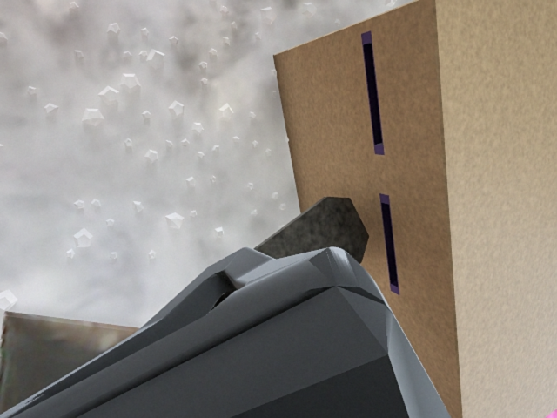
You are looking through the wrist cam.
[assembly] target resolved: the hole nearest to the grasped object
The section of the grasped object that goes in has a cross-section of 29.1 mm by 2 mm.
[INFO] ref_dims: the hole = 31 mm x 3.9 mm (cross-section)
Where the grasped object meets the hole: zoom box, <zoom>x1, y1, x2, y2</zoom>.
<zoom>230, 60, 500, 330</zoom>
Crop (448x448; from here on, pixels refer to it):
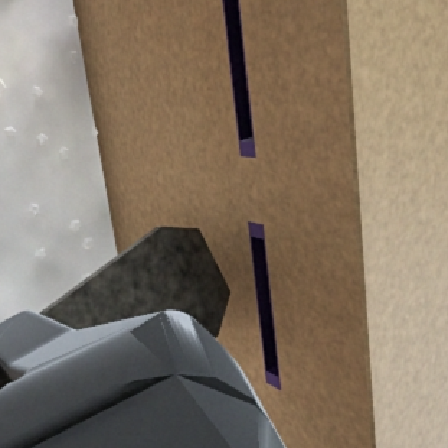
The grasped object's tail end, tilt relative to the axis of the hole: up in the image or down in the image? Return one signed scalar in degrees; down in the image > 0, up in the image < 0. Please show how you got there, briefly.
Leading end at (212, 260)
10 mm back along its center line: (181, 287)
If it were straight, that would be at (173, 274)
The difference has a component of 15.0 px down in the image
At about 4.87 px/mm, that's 15.0 / 4.87 = 3.1 mm
Its tail end leans asin(3.1 / 10) = 18° that way, so its leading end points up in the image
Answer: 18
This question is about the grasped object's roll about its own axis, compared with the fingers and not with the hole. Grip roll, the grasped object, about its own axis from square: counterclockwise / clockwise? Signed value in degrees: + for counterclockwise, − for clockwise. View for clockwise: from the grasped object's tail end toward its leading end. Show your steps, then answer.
Across its leading end, its midline runs from (193, 224) to (229, 295)
Square in the fingers, that would run from (194, 224) to (229, 295)
So it's rolled about 1° counterclockwise
Answer: 1
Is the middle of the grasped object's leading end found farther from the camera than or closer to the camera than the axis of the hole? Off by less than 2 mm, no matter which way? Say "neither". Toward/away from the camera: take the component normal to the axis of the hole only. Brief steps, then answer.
Leading end at (212, 260), hole at (264, 307)
Gap along the axis ≈ 5.8 mm
Pushed straight in, it lands at (233, 253)
Its miss has a component of 8.0 px farther from the camera
Scale that way ≈ 2.75 px/mm
Offset = 8.0 / 2.75 = 2.9 mm
Answer: farther
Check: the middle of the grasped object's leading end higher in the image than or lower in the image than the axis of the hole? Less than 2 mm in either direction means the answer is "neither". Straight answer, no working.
higher
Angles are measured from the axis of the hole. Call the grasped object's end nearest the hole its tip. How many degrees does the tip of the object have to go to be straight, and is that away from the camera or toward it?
3°, toward the camera
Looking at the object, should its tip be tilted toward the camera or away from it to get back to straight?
toward
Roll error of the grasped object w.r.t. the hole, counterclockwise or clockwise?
counterclockwise
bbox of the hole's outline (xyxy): [250, 236, 278, 377]
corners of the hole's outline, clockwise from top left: (250, 236), (263, 239), (278, 377), (266, 370)
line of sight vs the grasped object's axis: 56°
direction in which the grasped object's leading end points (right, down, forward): [0.72, -0.54, 0.44]
